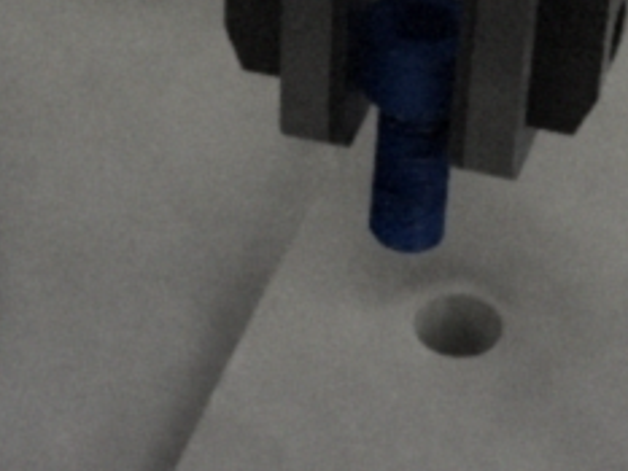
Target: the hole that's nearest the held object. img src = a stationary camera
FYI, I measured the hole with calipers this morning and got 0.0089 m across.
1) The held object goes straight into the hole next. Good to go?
Not yet. Tilt the held object's top 5° to the near side, pivoting on its bottom. Shift the held object 6 mm right and 3 mm to the near side. Then push it straight in.
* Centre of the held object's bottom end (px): (406, 230)
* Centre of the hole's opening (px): (458, 324)
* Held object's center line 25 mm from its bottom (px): (423, 34)
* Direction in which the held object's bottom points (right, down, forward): [-0.09, 0.78, 0.63]
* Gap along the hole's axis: 10 mm
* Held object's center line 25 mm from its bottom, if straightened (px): (420, 47)
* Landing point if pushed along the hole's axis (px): (400, 299)
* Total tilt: 5°
